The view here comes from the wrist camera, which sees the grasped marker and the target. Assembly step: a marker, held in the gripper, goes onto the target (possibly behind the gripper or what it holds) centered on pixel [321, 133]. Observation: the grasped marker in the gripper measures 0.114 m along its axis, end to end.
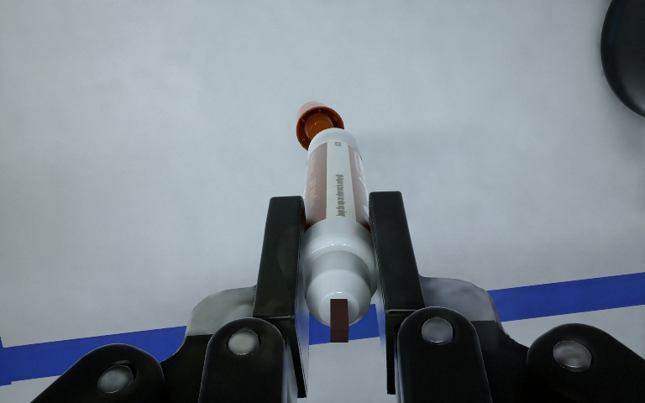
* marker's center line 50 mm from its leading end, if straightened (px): (359, 199)
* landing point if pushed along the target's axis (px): (326, 139)
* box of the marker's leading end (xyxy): [308, 127, 360, 178]
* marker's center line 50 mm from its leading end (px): (335, 204)
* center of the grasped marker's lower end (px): (334, 153)
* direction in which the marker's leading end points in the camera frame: [0.01, -0.34, 0.94]
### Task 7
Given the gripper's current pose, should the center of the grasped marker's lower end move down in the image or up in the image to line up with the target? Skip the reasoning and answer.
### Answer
up
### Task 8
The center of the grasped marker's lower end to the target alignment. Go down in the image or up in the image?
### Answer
up
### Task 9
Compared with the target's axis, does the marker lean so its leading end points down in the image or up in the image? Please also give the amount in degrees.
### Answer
up, 2 deg
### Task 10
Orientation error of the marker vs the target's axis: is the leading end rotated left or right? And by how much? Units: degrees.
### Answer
right, 7 deg
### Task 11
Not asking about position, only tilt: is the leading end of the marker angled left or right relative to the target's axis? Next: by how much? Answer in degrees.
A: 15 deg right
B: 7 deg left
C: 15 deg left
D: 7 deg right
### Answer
D
